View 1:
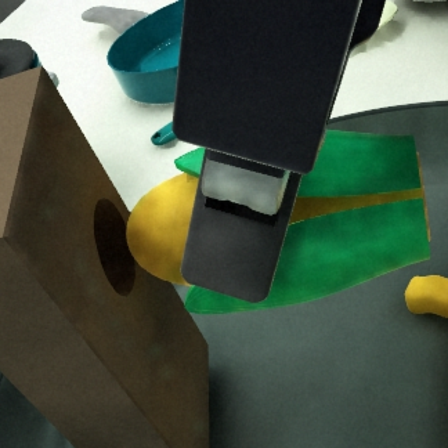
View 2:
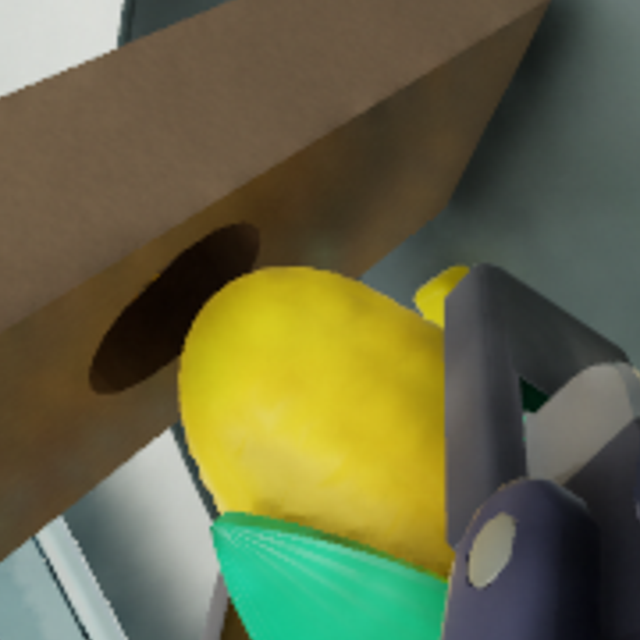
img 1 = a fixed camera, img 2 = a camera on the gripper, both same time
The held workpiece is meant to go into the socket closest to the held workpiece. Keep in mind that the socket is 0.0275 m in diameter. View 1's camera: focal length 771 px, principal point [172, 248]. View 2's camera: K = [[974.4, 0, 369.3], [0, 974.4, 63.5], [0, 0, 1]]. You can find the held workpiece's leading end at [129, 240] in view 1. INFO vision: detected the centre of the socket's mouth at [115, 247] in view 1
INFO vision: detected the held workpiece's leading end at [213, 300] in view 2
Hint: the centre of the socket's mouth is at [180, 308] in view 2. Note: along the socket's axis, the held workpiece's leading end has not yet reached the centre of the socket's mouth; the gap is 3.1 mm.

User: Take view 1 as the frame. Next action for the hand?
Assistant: Swing the held workpiece's back end 3° up in the image, pivoting on its leading end. Move the held workpiece 0.9 mm down in the image and 3.8 mm towards the camera. Then push it straight in.
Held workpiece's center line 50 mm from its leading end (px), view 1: [309, 208]
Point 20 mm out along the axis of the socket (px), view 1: [184, 230]
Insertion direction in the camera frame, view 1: [-0.94, 0.22, 0.28]
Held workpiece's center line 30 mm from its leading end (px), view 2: [392, 482]
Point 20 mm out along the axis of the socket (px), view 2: [292, 422]
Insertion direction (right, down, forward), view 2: [-0.73, -0.58, 0.36]
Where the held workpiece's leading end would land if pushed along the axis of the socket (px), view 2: [196, 284]
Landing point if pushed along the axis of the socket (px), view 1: [119, 242]
